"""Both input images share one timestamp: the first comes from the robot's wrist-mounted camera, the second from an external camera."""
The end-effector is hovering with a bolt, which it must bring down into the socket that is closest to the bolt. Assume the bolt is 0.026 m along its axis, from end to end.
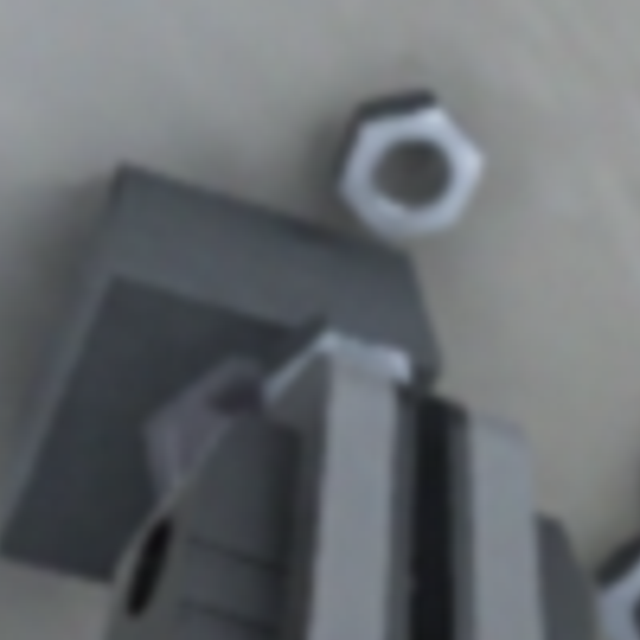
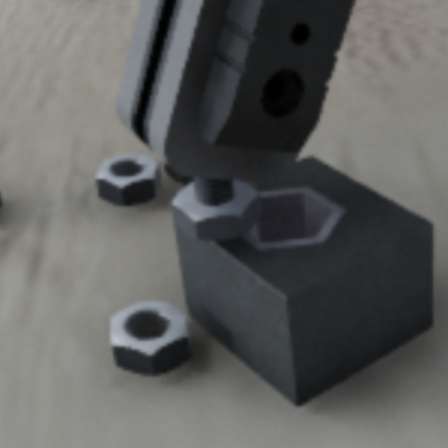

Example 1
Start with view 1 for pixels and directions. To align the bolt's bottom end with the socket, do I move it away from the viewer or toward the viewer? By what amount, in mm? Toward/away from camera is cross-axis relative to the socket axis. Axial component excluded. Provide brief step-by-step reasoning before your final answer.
View 1: leading end at [333, 377], socket at [248, 452]
View 2: leading end at [218, 220], socket at [284, 216]
Let g be the gap along the axis, d the offset away from view 1's camera, and s the offset to the right in view 1
s ≈ 7.7 mm
In view 1 it looks -4.9 mm out along the axis: 0.57 g + 0.82 d - 0.04 s = -4.9
In view 2 it looks 0.0 mm out along the axis: 0.85 g + 0.48 d + 0.23 s = 0.0
Solving: g = 1.8 mm, d = -6.8 mm
Answer: 6.8 mm away

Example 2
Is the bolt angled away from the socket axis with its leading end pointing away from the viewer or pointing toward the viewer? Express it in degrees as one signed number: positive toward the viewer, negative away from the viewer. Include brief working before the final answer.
If it were straight, the bolt would be seen about 33° from end-on
It's seen about 34° from end-on
Its tail end leans 34 - 33 = 1° away from the viewer, so its leading end points toward the viewer
Answer: 1

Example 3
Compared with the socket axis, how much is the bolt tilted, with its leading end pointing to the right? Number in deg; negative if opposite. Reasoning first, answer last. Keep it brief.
Leading end at [333, 377]
10 mm back along its center line: [349, 450]
If it were straight, that would be at [346, 450]
The difference has a component of 3.2 px to the right
At about 13.07 px/mm, that's 3.2 / 13.07 = 0.2 mm
Its tail end leans asin(0.2 / 10) = 1° that way, so its leading end points to the left
Answer: -1

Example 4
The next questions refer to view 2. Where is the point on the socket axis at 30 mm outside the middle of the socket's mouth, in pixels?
[273, 33]

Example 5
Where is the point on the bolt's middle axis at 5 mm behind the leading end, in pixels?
[214, 191]

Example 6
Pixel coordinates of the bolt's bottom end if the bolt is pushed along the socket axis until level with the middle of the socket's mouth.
[219, 230]

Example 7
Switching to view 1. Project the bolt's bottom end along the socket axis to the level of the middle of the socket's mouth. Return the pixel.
[330, 365]
